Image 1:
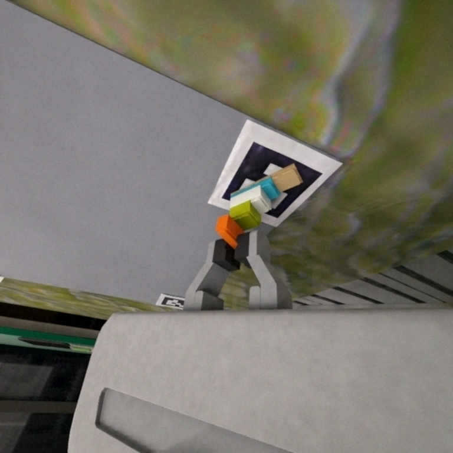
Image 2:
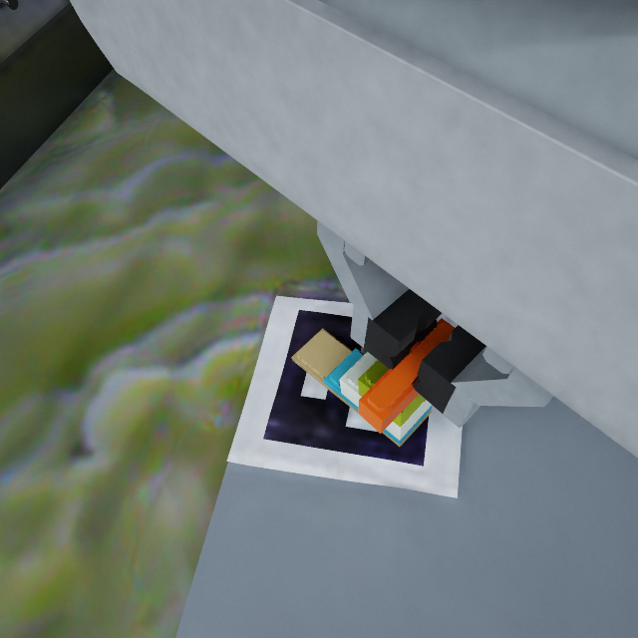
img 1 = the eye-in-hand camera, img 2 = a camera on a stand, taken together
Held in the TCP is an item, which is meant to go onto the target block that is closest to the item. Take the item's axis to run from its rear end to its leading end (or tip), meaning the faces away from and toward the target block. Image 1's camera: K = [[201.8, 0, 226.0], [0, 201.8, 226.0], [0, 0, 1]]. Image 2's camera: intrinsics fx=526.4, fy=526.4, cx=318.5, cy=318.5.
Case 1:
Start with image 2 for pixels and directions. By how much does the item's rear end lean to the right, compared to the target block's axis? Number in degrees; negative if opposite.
3
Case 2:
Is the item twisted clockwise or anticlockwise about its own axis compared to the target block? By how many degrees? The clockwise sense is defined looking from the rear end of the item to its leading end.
2° clockwise
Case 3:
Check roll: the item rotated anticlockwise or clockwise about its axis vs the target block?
Clockwise
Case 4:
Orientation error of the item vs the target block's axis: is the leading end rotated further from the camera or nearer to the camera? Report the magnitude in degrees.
4° further
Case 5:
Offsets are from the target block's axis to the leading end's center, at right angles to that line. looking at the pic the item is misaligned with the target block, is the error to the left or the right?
to the right
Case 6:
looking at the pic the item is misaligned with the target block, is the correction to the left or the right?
to the left
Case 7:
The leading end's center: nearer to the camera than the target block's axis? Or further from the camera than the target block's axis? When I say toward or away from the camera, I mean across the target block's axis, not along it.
Nearer
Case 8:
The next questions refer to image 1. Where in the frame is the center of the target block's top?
[245, 223]
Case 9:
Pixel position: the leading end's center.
[236, 230]
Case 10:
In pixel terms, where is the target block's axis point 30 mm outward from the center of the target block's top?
[245, 264]
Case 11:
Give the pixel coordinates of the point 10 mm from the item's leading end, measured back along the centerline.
[234, 243]
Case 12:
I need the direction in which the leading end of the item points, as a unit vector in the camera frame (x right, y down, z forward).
[0.15, -0.80, 0.59]
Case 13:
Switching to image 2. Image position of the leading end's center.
[409, 382]
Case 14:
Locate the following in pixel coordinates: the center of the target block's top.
[397, 373]
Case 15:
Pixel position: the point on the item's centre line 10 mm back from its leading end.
[413, 366]
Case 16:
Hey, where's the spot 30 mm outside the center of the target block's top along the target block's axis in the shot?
[400, 311]
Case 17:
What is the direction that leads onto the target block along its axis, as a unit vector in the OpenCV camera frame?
[0.10, 0.57, 0.82]
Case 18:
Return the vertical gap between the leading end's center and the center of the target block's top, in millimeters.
4
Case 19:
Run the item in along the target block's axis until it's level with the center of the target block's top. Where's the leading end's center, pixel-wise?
[409, 389]
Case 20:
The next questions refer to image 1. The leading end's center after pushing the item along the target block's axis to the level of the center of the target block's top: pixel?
[237, 224]
